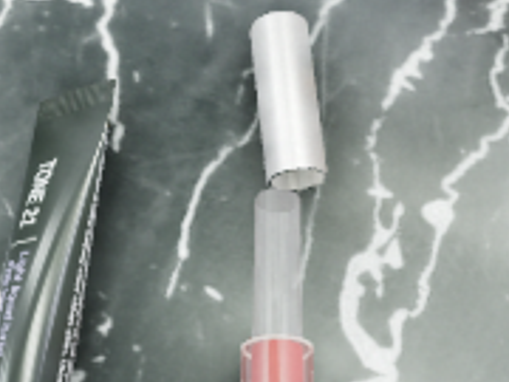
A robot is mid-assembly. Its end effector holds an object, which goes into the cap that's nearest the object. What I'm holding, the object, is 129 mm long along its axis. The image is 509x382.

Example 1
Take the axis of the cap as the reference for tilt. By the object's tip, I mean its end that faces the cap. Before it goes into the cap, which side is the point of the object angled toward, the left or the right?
It's angled toward the right.
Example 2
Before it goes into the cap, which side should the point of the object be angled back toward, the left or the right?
It should be angled back toward the left.
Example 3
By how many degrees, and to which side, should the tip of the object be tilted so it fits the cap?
5° to the left
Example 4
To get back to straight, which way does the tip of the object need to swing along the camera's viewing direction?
Toward the camera
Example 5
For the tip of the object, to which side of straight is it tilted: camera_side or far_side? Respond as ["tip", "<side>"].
["tip", "far_side"]
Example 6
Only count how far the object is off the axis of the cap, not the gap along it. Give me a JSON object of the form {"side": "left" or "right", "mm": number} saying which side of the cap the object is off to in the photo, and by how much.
{"side": "left", "mm": 5.0}
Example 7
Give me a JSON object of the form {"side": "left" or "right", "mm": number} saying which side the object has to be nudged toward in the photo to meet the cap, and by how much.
{"side": "right", "mm": 5.0}
